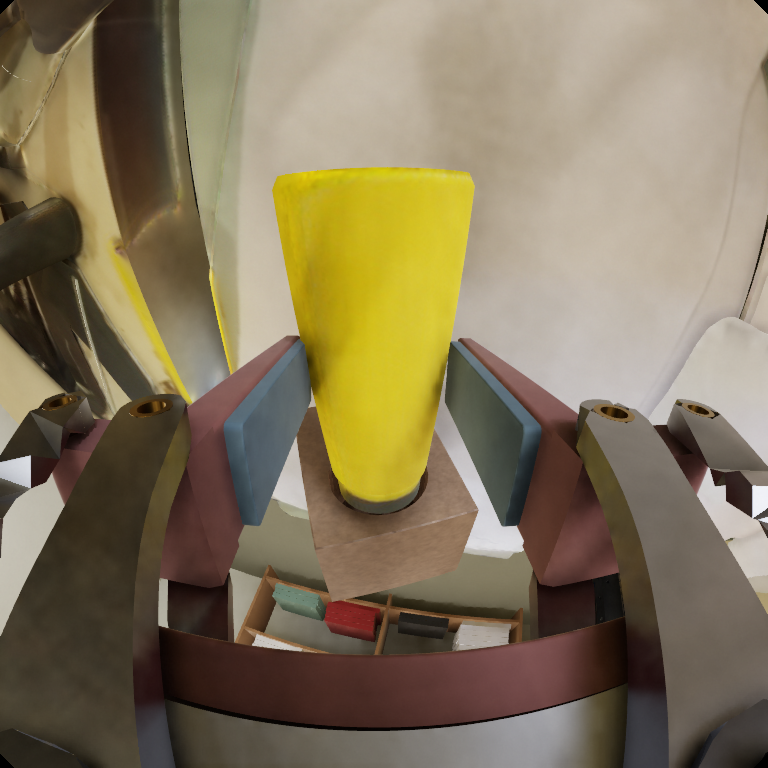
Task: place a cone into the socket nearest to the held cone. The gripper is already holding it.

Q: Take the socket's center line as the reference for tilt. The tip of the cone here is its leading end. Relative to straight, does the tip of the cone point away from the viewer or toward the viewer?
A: toward
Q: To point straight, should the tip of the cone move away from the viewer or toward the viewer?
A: away
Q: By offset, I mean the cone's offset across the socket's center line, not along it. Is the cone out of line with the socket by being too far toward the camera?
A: Yes
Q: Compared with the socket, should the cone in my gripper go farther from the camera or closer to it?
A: It should go farther from the camera.
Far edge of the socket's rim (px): [377, 438]
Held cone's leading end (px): [379, 482]
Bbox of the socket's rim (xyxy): [328, 438, 428, 514]
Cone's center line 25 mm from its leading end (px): [378, 435]
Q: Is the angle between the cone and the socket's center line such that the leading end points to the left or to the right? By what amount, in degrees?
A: 1 degree right
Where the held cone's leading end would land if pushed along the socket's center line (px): [379, 497]
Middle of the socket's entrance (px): [378, 473]
